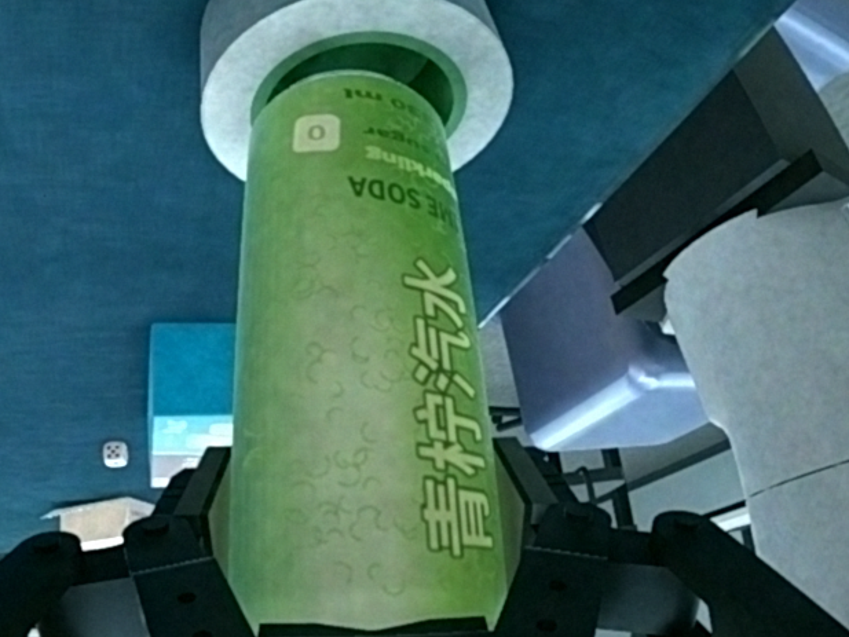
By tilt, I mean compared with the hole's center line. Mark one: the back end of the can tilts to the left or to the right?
left
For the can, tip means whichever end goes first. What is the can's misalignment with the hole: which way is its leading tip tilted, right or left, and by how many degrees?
Right, 5 degrees
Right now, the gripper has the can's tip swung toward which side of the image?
Right
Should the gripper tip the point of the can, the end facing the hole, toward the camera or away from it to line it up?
Toward the camera
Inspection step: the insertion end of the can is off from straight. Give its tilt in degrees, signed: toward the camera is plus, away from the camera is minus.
-6°
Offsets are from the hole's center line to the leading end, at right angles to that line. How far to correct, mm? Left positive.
-5.1 mm
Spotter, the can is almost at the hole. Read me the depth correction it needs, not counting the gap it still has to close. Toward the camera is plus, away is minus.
-2.9 mm
